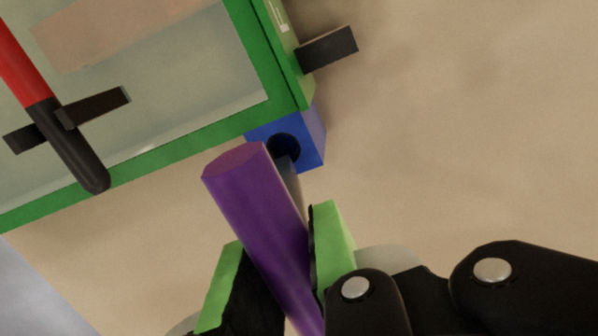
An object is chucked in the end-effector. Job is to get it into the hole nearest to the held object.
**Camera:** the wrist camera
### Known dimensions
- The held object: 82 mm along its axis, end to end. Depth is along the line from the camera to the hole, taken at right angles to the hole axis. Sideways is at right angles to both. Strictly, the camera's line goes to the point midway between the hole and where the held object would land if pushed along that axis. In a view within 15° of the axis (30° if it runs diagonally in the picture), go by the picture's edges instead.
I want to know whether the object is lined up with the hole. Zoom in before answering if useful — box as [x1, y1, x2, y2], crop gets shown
[250, 120, 350, 220]
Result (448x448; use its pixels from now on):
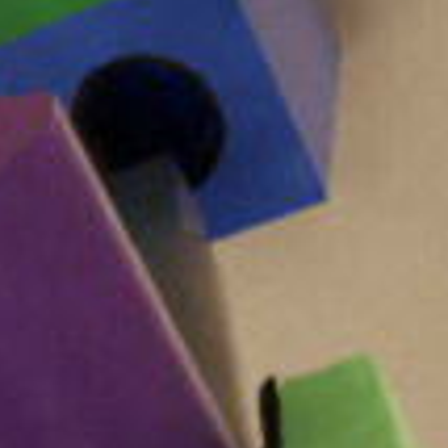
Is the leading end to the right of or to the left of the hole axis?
right
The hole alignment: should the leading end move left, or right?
left
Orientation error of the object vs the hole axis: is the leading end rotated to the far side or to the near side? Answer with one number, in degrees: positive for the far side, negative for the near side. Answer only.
5
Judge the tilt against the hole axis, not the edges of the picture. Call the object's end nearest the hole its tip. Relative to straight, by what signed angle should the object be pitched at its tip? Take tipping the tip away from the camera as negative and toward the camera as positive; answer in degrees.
+5°
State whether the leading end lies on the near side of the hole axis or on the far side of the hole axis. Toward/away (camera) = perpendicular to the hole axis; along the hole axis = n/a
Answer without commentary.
far side
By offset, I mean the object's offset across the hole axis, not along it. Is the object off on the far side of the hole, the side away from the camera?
Yes
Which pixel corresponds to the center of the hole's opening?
(146, 129)
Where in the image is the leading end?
(149, 190)
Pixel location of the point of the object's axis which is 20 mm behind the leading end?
(157, 273)
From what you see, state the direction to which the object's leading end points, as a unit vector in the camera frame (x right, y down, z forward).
[-0.07, -0.38, 0.92]
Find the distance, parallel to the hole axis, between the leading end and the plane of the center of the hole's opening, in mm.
2.5 mm
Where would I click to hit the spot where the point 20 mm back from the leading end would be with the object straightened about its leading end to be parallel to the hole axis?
(118, 278)
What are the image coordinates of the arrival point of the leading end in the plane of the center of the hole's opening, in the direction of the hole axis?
(152, 180)
